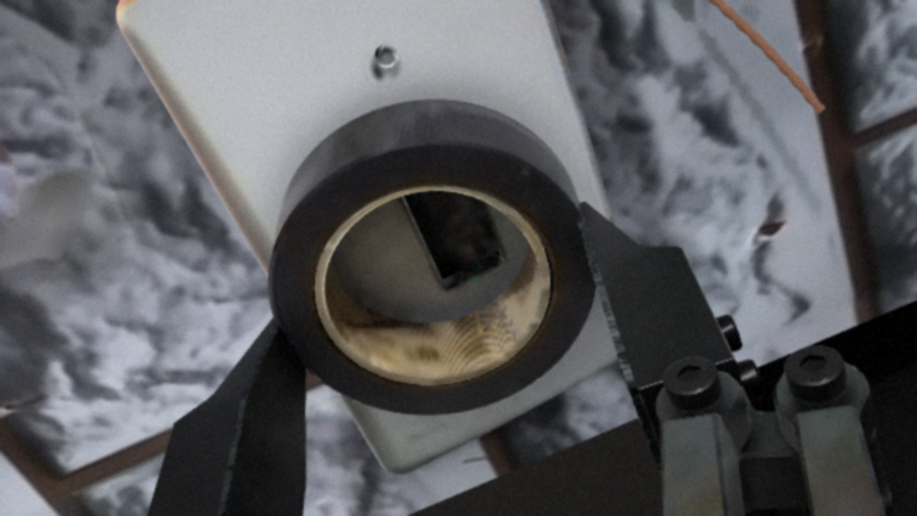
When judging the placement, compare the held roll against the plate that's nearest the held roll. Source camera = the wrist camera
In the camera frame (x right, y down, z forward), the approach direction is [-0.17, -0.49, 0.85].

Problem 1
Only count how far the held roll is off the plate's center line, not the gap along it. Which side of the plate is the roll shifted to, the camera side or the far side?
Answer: The far side, 3.8 mm.
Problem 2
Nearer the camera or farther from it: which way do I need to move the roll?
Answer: Nearer the camera.
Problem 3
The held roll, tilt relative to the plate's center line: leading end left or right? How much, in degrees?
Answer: 7° right
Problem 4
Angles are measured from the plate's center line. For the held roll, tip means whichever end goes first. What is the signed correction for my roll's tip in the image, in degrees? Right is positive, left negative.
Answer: -7°
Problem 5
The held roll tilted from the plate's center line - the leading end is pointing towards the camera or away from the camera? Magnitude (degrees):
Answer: 1° towards
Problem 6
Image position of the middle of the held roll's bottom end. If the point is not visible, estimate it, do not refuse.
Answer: (430, 239)
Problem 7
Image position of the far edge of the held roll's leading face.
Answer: (466, 355)
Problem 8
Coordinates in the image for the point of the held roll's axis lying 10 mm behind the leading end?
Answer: (431, 267)
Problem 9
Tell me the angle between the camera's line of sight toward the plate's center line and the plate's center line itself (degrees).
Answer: 28
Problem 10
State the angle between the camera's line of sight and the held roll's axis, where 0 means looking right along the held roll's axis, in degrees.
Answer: 31
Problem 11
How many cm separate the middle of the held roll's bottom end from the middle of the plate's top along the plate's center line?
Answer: 0.49 cm
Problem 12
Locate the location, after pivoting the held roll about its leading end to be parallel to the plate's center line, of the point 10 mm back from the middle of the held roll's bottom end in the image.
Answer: (437, 265)
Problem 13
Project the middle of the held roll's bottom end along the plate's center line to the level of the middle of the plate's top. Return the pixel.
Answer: (426, 227)
